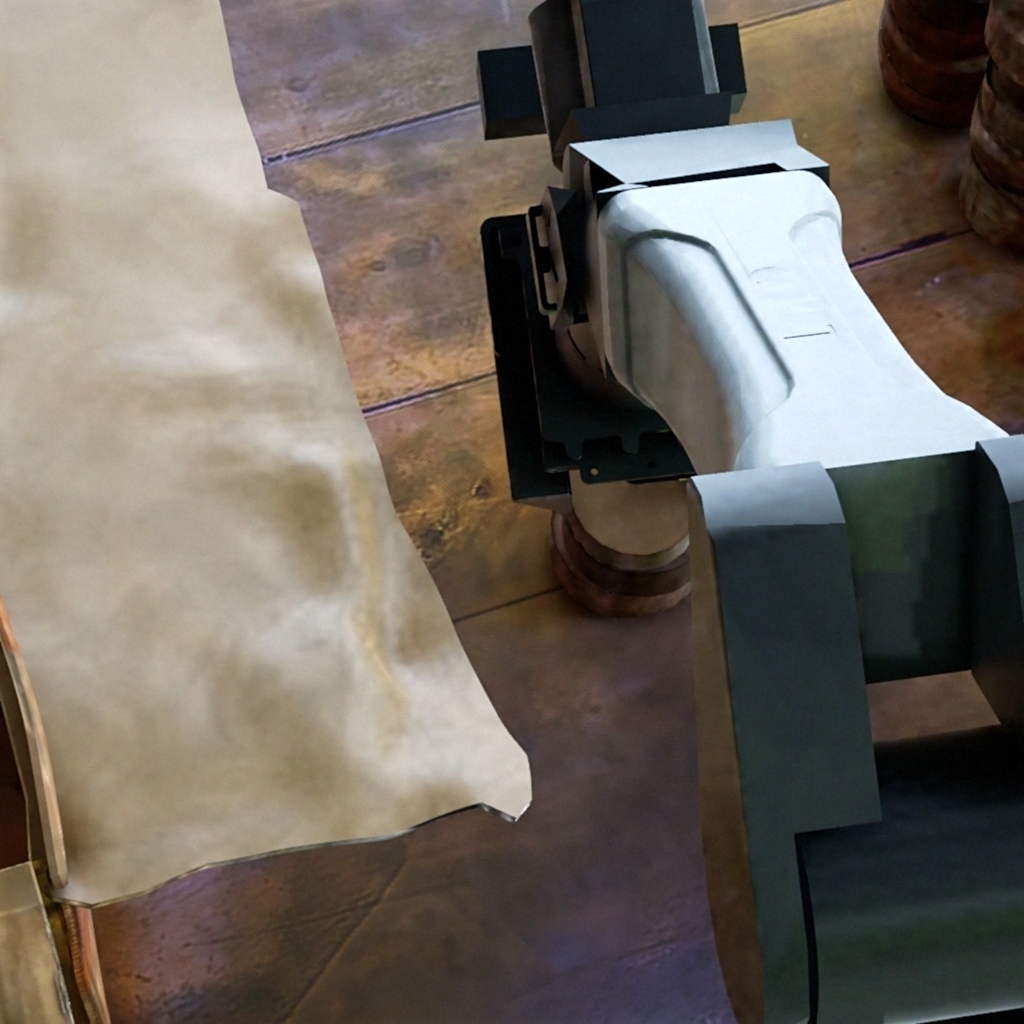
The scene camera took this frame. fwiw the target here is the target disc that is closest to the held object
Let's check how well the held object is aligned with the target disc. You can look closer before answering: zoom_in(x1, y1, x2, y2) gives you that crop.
zoom_in(400, 330, 780, 710)
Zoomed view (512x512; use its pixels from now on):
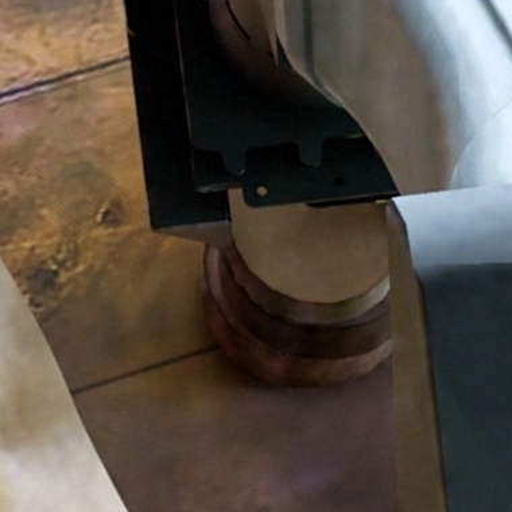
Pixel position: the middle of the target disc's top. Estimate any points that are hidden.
[323, 229]
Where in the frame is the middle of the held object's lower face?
[314, 234]
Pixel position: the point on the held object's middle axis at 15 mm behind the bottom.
[316, 214]
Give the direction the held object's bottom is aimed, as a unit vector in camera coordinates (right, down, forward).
[0.00, 0.37, 0.93]
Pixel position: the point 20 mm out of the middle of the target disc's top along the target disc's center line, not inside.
[326, 192]
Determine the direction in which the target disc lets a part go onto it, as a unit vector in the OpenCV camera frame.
[-0.02, 0.53, 0.85]
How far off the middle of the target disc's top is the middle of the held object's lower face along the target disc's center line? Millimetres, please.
7.1 mm
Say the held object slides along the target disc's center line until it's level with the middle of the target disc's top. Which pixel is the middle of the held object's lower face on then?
[313, 247]
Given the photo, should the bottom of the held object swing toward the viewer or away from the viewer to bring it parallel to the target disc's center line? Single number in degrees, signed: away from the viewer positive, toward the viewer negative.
-10
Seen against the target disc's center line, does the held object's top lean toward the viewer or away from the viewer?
toward
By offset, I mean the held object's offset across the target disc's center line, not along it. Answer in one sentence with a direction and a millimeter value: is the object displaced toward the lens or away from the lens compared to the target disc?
It is displaced 6.6 mm toward the lens.
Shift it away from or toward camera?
Away
